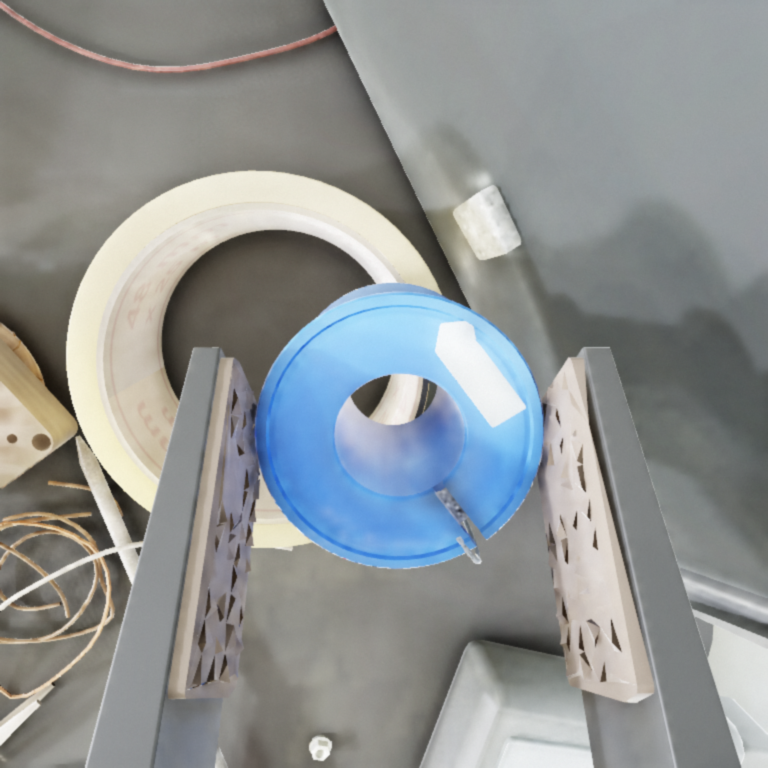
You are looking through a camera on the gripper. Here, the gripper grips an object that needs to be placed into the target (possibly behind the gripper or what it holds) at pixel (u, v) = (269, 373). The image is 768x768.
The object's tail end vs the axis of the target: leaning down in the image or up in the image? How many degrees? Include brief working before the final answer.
Leading end at (392, 382)
30 mm back along its center line: (397, 415)
If it were straight, that would be at (414, 412)
The difference has a component of 3.3 px down in the image
At about 4.91 px/mm, that's 3.3 / 4.91 = 0.7 mm
Its tail end leans asin(0.7 / 30) = 1° that way, so its leading end points up in the image
=> down, 1°
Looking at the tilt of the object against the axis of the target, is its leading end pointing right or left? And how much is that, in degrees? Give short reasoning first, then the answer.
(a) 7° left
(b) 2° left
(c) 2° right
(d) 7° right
Leading end at (392, 382)
30 mm back along its center line: (397, 415)
If it were straight, that would be at (414, 412)
The difference has a component of 16.8 px left
At about 5.01 px/mm, that's 16.8 / 5.01 = 3.4 mm
Its tail end leans asin(3.4 / 30) = 7° that way, so its leading end points right
=> d
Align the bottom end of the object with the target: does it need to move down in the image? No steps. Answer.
no
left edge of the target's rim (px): (104, 376)
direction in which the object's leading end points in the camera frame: [-0.01, -0.22, 0.97]
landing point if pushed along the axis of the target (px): (389, 378)
